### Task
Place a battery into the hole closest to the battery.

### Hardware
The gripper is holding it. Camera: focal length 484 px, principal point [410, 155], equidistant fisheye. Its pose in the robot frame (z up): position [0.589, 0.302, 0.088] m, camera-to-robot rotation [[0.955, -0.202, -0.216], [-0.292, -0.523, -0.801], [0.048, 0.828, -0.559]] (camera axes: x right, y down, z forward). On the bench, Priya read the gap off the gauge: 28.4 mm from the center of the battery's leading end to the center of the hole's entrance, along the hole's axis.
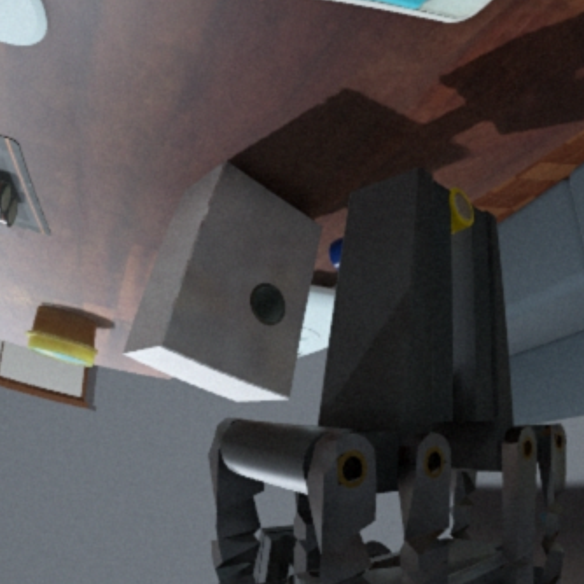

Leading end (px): [337, 257]
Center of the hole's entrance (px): [268, 304]
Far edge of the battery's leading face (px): [347, 254]
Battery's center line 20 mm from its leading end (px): [388, 237]
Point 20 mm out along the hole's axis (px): [307, 291]
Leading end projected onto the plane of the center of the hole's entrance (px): [279, 279]
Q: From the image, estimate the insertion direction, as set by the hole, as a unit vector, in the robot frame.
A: [-0.92, -0.38, 0.00]
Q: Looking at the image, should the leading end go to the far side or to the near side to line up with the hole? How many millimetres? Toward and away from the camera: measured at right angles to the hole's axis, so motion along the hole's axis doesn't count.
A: 8 mm to the near side
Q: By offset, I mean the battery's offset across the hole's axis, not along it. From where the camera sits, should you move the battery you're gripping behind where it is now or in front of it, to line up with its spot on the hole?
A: In front
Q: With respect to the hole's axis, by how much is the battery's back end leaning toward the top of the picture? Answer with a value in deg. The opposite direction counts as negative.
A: 0.8
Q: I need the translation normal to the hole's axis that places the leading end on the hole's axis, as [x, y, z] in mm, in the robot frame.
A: [-1.5, 3.7, 9.7]
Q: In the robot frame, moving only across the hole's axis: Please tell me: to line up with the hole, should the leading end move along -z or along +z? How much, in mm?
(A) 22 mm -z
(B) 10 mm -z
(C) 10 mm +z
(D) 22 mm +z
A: C
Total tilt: 1.3°
